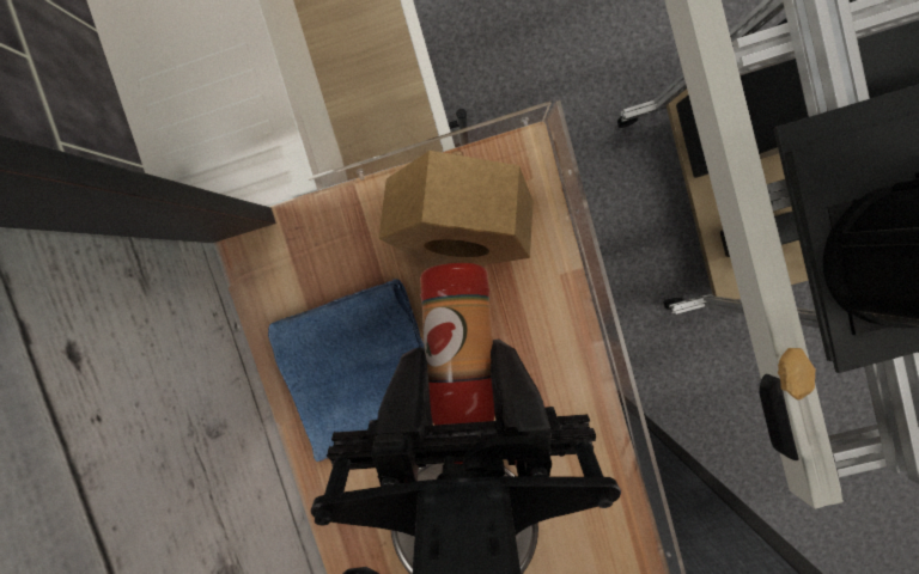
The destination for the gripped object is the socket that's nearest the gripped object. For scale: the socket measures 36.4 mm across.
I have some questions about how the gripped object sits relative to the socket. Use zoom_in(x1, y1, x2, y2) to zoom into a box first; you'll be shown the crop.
zoom_in(370, 170, 640, 440)
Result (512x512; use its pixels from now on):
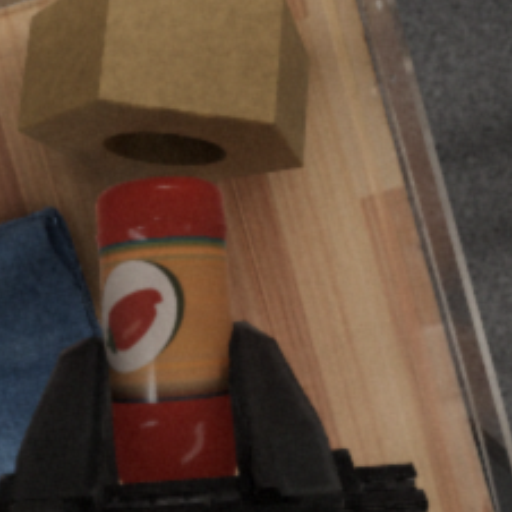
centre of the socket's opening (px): (164, 150)
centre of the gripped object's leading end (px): (159, 188)
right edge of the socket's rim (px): (226, 156)
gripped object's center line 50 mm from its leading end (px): (172, 381)
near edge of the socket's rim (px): (166, 133)
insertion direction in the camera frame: [0.09, -0.99, 0.14]
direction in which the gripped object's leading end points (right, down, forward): [-0.07, -0.98, 0.18]
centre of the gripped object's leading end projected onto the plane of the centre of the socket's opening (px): (164, 135)

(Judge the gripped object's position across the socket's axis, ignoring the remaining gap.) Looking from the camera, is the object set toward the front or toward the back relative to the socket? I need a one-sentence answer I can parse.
It is set toward the front.

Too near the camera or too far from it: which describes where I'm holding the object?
Too near the camera.

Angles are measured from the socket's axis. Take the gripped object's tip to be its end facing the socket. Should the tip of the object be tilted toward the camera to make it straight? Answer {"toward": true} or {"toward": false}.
{"toward": true}

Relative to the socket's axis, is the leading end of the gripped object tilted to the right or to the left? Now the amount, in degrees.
left, 9.0 degrees

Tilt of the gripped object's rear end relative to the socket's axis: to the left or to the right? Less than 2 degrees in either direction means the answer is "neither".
right
